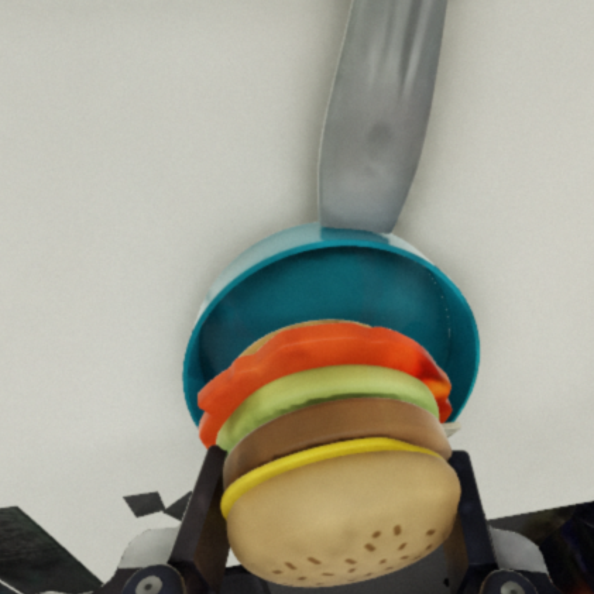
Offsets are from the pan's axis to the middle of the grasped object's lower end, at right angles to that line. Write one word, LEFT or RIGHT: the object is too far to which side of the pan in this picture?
LEFT
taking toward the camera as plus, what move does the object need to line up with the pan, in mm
-17.4 mm
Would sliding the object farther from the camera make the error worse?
No
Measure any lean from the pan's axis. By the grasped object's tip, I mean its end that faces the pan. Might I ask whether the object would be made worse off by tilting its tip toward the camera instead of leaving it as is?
Yes
